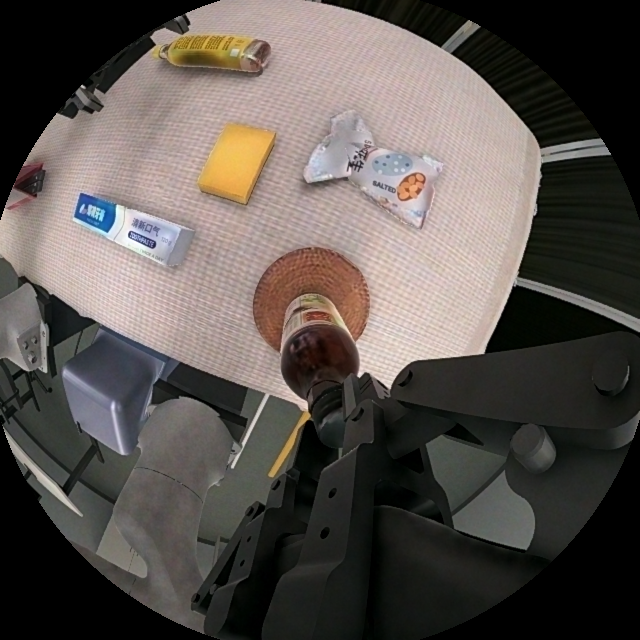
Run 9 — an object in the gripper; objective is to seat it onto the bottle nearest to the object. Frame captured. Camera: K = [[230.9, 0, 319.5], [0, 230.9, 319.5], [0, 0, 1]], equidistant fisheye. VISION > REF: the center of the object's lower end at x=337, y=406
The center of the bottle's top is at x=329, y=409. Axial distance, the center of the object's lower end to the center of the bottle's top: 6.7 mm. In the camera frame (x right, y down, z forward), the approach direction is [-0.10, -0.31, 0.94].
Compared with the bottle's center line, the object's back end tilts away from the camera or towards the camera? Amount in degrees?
Away, 4°
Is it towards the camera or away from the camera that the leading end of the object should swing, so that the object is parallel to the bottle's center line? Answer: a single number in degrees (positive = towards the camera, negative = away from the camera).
-4
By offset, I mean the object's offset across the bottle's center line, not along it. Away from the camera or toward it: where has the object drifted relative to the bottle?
Toward it
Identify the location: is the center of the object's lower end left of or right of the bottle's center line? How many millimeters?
Right, 5 mm
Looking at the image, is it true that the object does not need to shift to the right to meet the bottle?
Yes
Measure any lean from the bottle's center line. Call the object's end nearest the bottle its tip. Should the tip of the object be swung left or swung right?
It should be swung right.
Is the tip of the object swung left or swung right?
It's swung left.
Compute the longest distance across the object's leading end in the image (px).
56 px
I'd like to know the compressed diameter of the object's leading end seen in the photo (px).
38 px
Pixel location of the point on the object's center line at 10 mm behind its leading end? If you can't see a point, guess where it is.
x=343, y=419
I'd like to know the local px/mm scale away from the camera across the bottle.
1.3
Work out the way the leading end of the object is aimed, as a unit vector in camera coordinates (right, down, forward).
[-0.23, -0.35, 0.91]
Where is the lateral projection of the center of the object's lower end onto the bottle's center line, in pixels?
x=331, y=417
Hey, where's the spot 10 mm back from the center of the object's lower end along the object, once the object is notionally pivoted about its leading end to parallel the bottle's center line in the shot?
x=340, y=419
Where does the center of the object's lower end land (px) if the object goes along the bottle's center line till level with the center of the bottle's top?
x=335, y=399
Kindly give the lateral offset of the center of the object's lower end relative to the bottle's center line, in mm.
8 mm
